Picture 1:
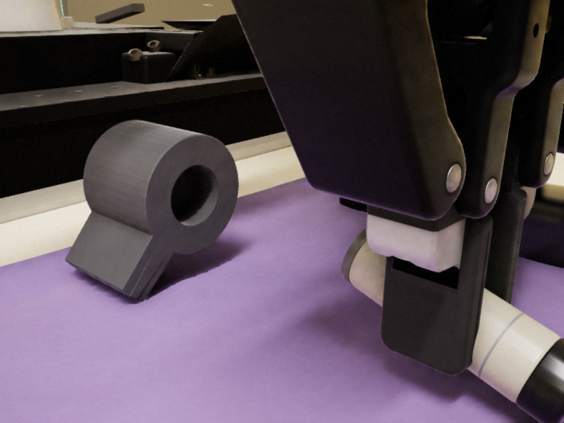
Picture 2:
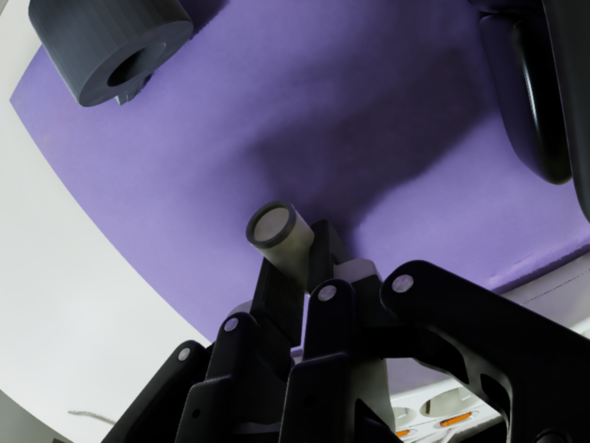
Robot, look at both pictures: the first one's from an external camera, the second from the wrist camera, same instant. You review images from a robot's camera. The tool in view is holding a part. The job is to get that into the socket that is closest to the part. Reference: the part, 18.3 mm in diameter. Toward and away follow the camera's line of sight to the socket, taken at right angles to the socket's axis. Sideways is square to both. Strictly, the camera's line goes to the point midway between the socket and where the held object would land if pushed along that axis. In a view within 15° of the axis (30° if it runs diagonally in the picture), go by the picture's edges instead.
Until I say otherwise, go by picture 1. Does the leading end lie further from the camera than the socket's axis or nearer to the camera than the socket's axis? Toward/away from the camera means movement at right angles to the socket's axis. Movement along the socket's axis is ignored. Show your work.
Picture 1: leading end at (363, 251), socket at (195, 195)
Picture 2: leading end at (268, 220), socket at (136, 64)
Let g be the gap along the axis, d the offset away from picture 1's camera, and s the offset downward in picture 1
s ≈ 0.5 mm
In picture 1 it looks 46.4 mm out along the axis: 0.68 g + 0.73 d = 46.4
In picture 2 it looks 59.6 mm out along the axis: 0.96 g - 0.01 d + 0.29 s = 59.6
Solving: g = 62.0 mm, d = 5.8 mm
Answer: further
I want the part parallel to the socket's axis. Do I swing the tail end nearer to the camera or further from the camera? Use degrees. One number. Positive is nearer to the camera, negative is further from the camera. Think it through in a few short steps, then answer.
If it were straight, the part would be seen about 59° from end-on
It's seen about 66° from end-on
Its tail end leans 66 - 59 = 7° further from the camera, so its leading end points nearer to the camera
Answer: 7
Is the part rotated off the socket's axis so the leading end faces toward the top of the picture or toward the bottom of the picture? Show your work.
Leading end at (363, 251)
50 mm back along its center line: (534, 368)
If it were straight, that would be at (555, 313)
The difference has a component of 60.1 px toward the bottom of the picture
At about 4.58 px/mm, that's 60.1 / 4.58 = 13.1 mm
Its tail end leans asin(13.1 / 50) = 15° that way, so its leading end points toward the top of the picture
Answer: up
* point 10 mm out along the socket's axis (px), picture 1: (216, 202)
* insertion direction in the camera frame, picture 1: [-0.74, -0.23, 0.63]
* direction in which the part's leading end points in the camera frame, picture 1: [-0.69, -0.49, 0.53]
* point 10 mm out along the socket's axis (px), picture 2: (154, 91)
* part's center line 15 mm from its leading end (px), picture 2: (291, 246)
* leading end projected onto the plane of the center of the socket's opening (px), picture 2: (152, 54)
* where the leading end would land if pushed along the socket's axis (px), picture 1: (206, 200)
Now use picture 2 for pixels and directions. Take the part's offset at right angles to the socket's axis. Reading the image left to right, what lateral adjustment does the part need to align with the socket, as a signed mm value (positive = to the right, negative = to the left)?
-5.4 mm
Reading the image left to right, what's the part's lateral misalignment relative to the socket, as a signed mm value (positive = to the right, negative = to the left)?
+5.4 mm
